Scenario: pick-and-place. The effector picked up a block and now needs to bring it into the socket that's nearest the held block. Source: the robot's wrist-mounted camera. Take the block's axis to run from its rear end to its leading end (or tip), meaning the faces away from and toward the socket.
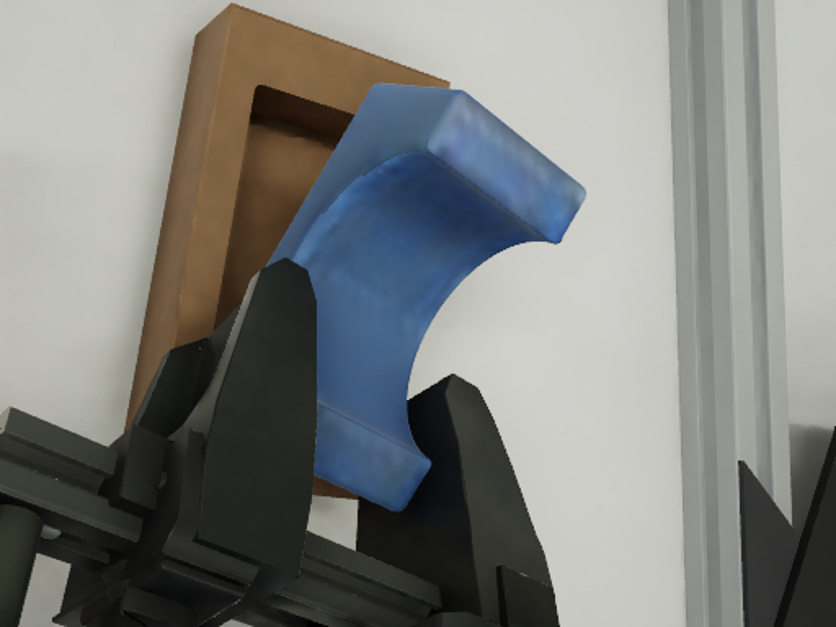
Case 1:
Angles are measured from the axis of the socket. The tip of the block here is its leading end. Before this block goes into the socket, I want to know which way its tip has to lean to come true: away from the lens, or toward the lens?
Toward the lens
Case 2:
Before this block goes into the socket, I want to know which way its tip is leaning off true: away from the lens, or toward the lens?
Away from the lens
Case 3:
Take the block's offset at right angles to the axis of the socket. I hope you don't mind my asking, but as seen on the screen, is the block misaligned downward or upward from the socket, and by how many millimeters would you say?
Downward, 4 mm
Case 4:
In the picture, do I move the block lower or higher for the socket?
Move it higher in the picture.
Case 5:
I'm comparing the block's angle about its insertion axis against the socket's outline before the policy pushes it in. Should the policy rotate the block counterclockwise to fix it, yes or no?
Yes.
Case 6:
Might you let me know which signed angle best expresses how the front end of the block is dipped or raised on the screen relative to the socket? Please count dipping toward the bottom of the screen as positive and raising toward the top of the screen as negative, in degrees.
-16°
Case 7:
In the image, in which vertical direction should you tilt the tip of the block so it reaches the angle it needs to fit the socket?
Down
